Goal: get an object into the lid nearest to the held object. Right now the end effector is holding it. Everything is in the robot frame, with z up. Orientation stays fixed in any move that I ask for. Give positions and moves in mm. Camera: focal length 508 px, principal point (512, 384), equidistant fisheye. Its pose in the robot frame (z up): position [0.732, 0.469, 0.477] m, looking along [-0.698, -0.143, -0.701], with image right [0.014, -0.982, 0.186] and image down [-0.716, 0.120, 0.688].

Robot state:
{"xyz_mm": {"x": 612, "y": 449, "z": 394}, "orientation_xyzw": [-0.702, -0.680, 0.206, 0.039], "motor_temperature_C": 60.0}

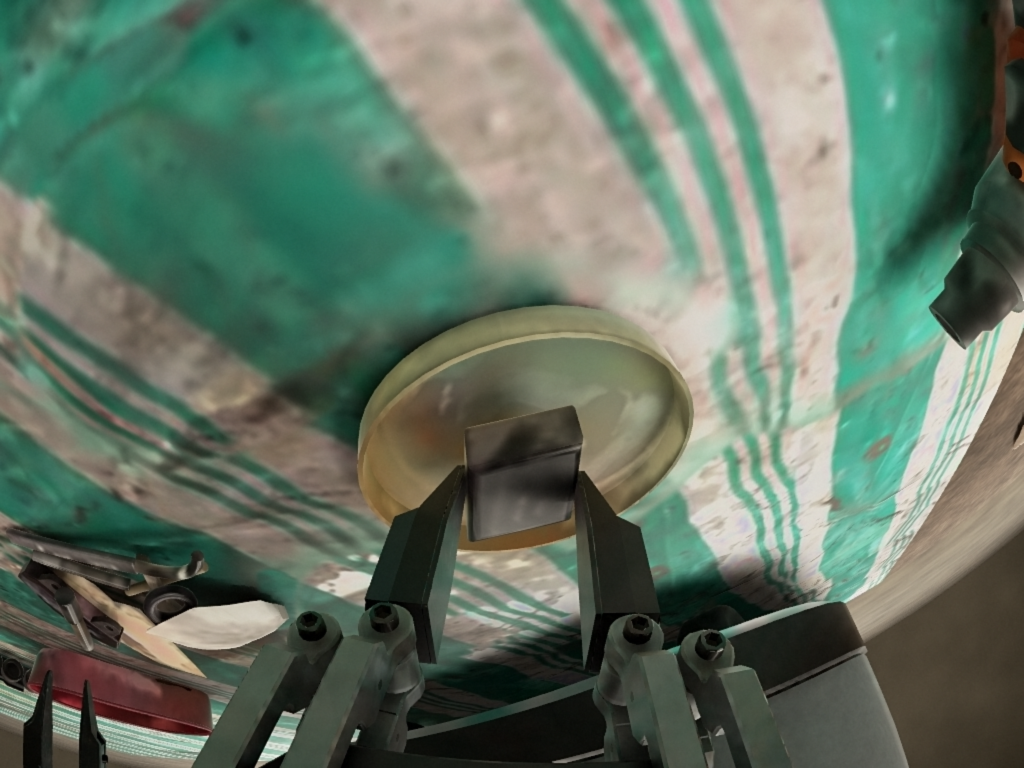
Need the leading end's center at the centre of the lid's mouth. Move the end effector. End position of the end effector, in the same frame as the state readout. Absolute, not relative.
{"x": 601, "y": 442, "z": 391}
